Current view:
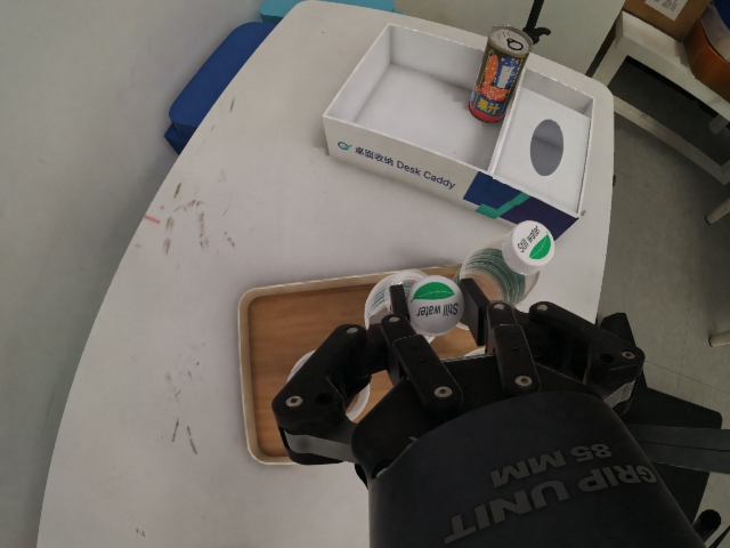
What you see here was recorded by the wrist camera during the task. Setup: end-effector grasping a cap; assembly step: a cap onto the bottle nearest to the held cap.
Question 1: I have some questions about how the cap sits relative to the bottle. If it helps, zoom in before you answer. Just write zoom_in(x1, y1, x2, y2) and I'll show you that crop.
zoom_in(360, 230, 520, 390)
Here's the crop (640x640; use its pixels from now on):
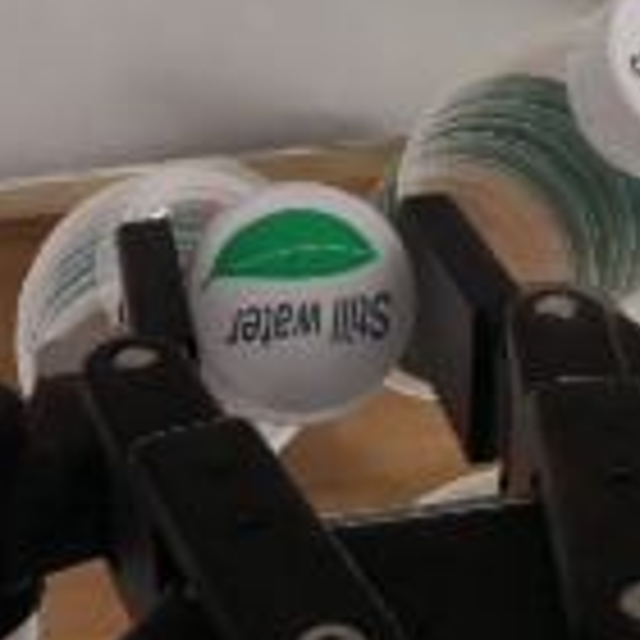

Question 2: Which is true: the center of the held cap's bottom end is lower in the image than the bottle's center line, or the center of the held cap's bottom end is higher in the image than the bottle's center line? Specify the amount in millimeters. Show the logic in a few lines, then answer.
Lower end at [288, 313], bottle at [208, 239]
Gap along the axis ≈ 2.9 mm
Pushed straight on, it lands at [285, 317]
Its miss has a component of 78.9 px down in the image
Scale that way ≈ 6.73 px/mm
Offset = 78.9 / 6.73 = 11.7 mm
Answer: 11.7 mm lower

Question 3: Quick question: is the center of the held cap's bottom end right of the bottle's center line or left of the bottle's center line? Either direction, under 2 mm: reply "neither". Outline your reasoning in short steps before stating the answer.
Lower end at [288, 313], bottle at [208, 239]
Gap along the axis ≈ 2.9 mm
Pushed straight on, it lands at [285, 317]
Its miss has a component of 74.4 px right
Scale that way ≈ 6.88 px/mm
Offset = 74.4 / 6.88 = 10.8 mm
Answer: Right

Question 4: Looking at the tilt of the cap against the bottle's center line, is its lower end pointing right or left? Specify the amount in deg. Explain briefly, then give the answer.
Lower end at [288, 313]
10 mm back along its center line: [297, 301]
If it were straight, that would be at [299, 298]
The difference has a component of 2.4 px left
At about 7.28 px/mm, that's 2.4 / 7.28 = 0.3 mm
Its top leans asin(0.3 / 10) = 2° that way, so its lower end points right
Answer: 2 deg right

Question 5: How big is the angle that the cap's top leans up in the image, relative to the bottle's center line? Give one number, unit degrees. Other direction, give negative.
-2

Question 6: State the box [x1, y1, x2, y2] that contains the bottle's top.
[120, 156, 294, 325]

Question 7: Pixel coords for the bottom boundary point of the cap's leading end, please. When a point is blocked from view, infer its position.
[292, 427]

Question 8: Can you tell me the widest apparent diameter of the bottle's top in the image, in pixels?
176

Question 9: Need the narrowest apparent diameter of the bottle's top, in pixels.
168

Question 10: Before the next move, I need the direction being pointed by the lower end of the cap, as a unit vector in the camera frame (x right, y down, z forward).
[0.06, 0.25, 0.97]

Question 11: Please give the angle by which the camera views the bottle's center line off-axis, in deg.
15

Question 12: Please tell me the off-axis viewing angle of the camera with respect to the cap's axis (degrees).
11

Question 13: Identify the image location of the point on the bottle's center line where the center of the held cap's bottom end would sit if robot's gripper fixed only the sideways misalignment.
[210, 234]
